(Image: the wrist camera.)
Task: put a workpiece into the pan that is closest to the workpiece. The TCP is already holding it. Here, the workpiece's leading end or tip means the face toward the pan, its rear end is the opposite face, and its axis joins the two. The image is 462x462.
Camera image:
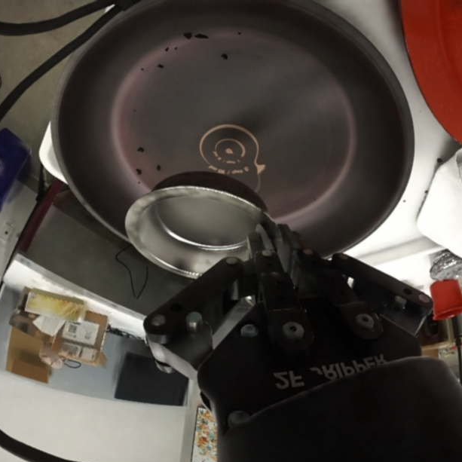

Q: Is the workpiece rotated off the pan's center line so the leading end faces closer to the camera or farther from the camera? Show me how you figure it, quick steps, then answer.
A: If it were straight, the workpiece would be seen about 54° from end-on
It's seen about 51° from end-on
Its rear end leans 54 - 51 = 3° closer to the camera, so its leading end points farther from the camera
Answer: Farther

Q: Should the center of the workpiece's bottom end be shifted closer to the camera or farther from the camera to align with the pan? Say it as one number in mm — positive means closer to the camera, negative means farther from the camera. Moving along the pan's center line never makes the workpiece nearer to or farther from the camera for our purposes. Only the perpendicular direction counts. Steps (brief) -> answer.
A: Leading end at (207, 215), pan at (221, 193)
Gap along the axis ≈ 35.1 mm
Pushed straight in, it lands at (215, 180)
Its miss has a component of 11.6 px closer to the camera
Scale that way ≈ 0.85 px/mm
Offset = 11.6 / 0.85 = 13.6 mm
Answer: -13.6

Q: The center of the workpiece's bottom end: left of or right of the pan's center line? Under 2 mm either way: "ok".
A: Left
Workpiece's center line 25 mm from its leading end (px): (201, 245)
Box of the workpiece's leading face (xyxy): [151, 170, 267, 248]
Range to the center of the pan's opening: 20.6 cm
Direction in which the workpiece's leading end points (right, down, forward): [0.10, -0.82, 0.57]
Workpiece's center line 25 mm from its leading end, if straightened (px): (201, 246)
